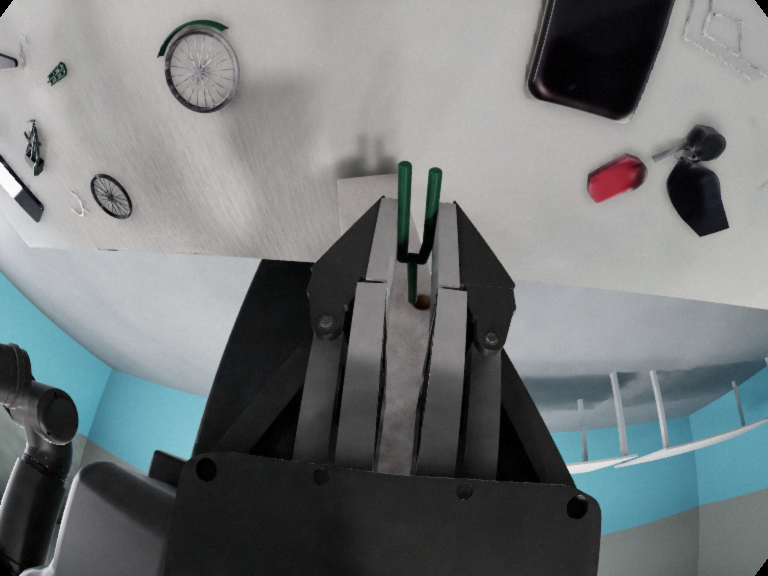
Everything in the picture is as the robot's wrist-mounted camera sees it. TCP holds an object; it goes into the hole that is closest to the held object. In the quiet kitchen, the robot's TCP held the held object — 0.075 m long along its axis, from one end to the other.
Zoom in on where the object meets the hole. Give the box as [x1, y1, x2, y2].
[380, 240, 480, 340]
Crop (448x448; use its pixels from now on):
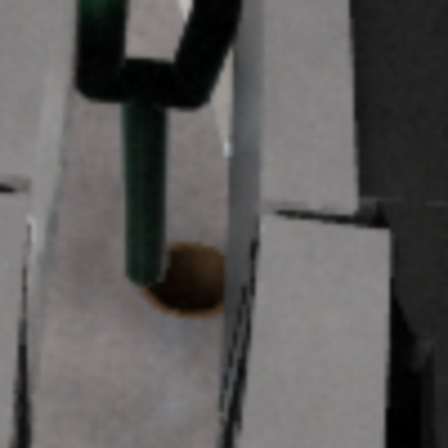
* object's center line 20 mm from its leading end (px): (153, 155)
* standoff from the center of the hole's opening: 4 mm
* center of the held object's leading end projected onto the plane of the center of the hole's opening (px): (142, 295)
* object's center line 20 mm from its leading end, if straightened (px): (155, 156)
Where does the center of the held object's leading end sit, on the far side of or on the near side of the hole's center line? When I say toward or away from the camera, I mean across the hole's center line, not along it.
near side
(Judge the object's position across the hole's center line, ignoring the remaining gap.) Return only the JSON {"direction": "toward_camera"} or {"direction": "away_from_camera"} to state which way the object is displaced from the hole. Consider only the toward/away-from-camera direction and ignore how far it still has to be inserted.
{"direction": "toward_camera"}
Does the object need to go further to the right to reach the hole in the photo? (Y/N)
Y
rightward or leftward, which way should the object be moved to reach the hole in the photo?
rightward
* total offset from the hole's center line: 6 mm
